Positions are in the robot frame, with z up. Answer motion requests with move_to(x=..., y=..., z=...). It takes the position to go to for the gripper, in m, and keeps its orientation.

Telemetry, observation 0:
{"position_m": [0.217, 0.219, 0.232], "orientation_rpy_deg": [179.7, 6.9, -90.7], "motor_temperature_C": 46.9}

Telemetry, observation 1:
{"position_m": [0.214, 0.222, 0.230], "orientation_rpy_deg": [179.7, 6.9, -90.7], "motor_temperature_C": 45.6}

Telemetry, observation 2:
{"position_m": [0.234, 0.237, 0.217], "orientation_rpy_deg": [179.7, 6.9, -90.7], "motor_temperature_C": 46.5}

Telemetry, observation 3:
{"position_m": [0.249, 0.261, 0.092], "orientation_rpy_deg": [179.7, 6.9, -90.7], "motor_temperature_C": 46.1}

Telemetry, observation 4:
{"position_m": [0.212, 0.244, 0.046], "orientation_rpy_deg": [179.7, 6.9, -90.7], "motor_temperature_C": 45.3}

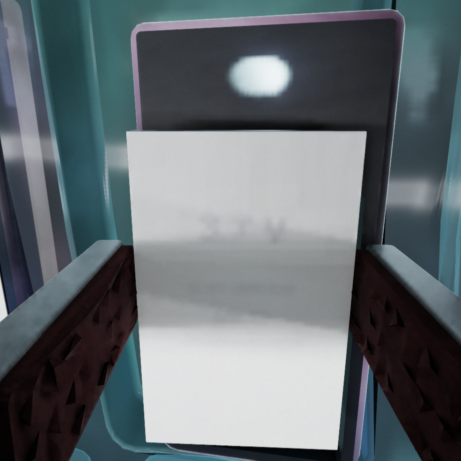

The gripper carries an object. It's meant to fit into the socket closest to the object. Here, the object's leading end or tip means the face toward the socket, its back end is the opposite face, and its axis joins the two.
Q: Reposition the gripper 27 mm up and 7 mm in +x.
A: move_to(x=0.219, y=0.244, z=0.073)
